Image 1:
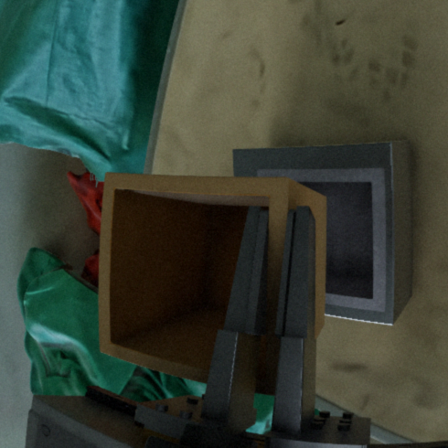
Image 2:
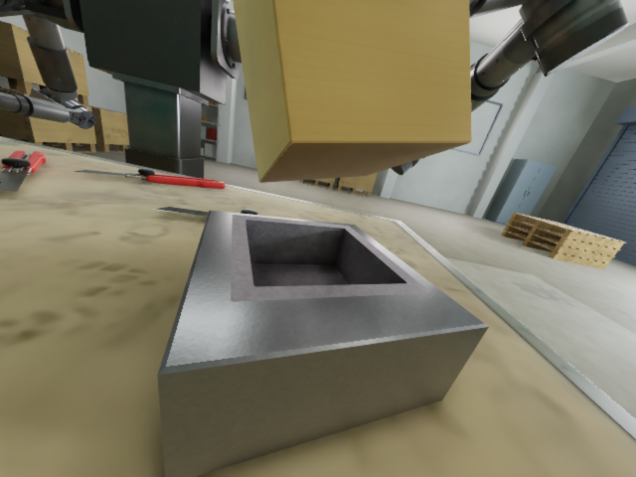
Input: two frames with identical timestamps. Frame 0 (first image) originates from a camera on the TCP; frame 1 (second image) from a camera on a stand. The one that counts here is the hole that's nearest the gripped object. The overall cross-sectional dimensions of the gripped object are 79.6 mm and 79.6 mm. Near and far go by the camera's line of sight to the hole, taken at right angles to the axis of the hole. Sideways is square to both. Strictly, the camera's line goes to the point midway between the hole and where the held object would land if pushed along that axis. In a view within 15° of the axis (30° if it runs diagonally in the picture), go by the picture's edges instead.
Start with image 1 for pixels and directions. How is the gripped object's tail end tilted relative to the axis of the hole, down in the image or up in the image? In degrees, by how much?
2° up

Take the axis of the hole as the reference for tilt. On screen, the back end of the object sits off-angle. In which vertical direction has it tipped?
Up

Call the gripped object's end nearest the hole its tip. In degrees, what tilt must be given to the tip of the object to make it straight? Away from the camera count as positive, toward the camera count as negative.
-23°

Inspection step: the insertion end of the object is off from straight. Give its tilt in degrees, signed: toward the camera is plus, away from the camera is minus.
-23°

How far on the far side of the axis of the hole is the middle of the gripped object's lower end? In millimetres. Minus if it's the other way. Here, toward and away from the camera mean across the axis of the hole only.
+10

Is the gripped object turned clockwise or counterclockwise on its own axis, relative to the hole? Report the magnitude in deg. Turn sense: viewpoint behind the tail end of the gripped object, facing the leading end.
1° counterclockwise

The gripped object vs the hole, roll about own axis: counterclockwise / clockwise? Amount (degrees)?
1° counterclockwise
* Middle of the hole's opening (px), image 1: (317, 239)
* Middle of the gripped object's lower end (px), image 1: (261, 259)
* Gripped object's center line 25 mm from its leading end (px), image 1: (247, 263)
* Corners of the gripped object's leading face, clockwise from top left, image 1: (205, 194), (326, 196), (324, 325), (201, 312)
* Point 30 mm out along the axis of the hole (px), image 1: (295, 250)
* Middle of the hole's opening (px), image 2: (315, 247)
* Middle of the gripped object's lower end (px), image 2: (344, 166)
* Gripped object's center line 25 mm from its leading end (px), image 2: (340, 116)
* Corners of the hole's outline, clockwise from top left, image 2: (245, 219), (344, 228), (407, 283), (254, 286)
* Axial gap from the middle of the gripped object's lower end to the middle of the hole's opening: 53 mm
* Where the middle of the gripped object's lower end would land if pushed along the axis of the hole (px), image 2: (323, 255)
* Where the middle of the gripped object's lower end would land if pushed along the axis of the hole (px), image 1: (304, 239)

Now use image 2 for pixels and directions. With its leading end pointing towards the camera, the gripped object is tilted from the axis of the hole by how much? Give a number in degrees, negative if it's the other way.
+12

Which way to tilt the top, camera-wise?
Toward the camera.
